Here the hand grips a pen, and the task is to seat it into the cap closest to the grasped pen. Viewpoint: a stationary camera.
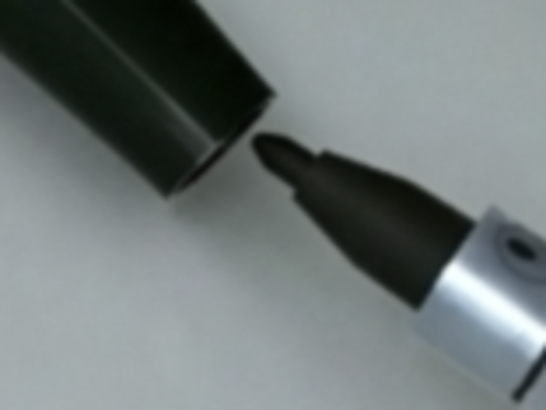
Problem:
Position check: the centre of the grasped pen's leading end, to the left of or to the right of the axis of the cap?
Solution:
Right
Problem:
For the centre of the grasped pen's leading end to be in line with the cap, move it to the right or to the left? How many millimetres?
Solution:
3.0 mm left
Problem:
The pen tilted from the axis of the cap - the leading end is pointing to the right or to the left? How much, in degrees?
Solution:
12.1 degrees left
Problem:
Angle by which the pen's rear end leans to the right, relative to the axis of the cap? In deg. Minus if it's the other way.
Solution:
12.1
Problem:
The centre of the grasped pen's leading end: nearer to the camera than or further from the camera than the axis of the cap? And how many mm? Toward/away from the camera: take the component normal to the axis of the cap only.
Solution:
Unclear from this view: probably between 14.0 mm nearer and 6.0 mm further. A closer look or another angle would help.
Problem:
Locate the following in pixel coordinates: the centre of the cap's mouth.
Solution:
(222, 148)
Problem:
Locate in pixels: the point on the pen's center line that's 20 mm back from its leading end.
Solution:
(417, 247)
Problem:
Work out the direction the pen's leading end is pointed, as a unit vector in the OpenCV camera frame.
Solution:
[-0.83, -0.56, 0.07]
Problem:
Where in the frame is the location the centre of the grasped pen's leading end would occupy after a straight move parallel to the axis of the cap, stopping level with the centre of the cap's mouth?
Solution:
(243, 127)
